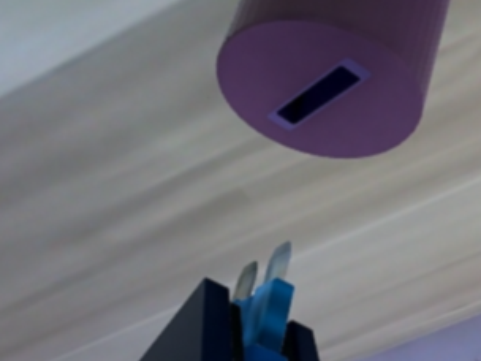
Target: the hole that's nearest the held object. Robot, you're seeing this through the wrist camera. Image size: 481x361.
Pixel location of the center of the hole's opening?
(315, 97)

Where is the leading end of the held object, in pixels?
(266, 255)

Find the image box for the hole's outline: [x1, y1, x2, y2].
[274, 64, 361, 125]

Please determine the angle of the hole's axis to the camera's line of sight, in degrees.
53.6

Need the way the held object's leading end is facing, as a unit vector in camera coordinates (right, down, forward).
[0.25, -0.88, 0.41]

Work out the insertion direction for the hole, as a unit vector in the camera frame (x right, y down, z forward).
[0.28, -0.89, 0.37]

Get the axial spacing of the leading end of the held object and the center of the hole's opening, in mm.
30

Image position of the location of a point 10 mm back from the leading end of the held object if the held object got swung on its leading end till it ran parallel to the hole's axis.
(246, 319)

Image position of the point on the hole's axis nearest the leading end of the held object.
(264, 262)

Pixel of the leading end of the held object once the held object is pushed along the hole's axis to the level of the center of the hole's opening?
(318, 87)

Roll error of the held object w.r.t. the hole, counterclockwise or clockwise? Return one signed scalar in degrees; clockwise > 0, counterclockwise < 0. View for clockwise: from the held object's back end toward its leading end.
-2.7

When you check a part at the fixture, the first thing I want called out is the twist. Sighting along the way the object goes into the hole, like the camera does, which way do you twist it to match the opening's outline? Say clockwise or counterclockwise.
clockwise

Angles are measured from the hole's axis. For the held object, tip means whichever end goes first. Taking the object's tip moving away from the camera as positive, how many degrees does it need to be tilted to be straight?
-2.3°

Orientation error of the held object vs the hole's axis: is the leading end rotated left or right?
left

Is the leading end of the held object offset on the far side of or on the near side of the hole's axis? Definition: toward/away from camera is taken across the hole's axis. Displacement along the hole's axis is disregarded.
near side

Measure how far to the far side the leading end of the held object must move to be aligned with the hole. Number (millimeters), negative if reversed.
+2

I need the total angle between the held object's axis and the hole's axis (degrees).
3.0
